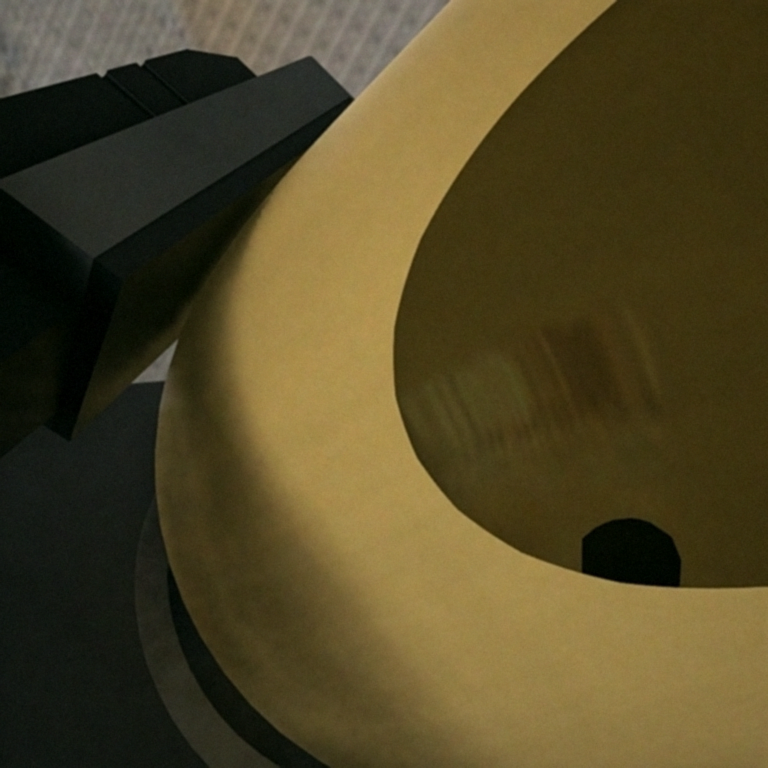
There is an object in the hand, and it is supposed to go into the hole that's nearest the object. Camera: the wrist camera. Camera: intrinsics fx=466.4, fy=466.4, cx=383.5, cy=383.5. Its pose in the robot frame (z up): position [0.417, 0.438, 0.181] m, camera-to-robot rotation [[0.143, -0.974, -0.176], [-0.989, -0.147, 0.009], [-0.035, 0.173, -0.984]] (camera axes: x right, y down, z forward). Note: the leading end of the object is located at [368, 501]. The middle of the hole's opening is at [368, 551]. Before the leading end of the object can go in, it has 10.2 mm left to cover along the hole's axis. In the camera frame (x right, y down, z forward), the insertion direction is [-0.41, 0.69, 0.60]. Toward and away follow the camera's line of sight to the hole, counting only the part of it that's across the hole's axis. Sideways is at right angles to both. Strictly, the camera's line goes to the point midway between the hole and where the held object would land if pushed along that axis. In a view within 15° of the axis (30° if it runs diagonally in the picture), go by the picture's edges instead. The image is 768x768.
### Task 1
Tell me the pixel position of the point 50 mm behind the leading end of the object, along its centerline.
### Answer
[572, 374]

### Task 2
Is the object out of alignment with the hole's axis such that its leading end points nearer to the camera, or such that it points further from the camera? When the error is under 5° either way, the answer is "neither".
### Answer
further

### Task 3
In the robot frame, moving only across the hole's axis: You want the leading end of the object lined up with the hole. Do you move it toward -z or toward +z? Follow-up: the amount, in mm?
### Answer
+z, 2 mm

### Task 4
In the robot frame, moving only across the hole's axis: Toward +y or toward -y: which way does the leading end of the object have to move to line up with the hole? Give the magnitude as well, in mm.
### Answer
-y, 4 mm

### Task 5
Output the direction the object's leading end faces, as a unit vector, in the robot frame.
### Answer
[-0.61, 0.32, -0.73]

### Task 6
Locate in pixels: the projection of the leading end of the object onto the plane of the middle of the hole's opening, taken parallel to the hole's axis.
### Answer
[347, 530]

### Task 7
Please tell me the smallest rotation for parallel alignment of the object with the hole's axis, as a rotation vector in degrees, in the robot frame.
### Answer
[5, 19, 4]

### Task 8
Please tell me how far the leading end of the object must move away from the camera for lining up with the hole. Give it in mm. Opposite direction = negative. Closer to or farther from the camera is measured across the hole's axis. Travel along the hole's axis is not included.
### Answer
0

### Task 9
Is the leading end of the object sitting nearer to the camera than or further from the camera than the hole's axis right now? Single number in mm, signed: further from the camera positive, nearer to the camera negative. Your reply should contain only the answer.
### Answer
0

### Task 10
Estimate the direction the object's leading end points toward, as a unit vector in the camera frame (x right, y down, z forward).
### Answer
[-0.37, 0.42, 0.83]

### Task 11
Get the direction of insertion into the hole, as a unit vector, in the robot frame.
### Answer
[-0.83, 0.31, -0.45]

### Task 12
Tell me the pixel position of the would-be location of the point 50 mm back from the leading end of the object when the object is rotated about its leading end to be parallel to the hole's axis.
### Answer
[546, 254]
